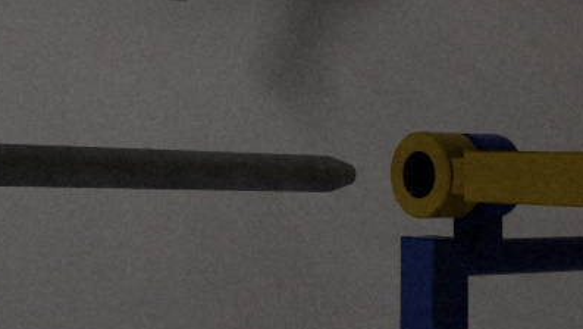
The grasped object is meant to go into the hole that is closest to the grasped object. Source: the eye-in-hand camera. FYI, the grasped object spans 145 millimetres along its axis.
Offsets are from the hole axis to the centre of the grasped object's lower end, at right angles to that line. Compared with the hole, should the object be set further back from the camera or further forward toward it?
Further forward

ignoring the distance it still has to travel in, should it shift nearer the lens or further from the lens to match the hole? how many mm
nearer the lens, 10 mm

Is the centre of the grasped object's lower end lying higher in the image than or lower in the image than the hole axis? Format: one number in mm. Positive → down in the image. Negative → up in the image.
0

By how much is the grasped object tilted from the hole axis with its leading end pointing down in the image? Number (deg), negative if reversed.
1

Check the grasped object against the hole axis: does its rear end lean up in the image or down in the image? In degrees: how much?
1 degree up

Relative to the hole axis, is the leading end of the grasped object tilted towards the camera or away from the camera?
Away

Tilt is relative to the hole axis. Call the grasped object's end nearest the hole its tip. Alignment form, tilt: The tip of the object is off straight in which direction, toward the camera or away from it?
The tip is off straight by 2° away from the camera.
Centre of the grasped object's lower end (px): (349, 174)
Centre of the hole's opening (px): (418, 174)
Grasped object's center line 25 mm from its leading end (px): (230, 171)
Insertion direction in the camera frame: [0.81, 0.08, 0.58]
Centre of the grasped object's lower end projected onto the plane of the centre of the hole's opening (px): (377, 174)
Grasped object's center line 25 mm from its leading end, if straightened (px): (227, 174)
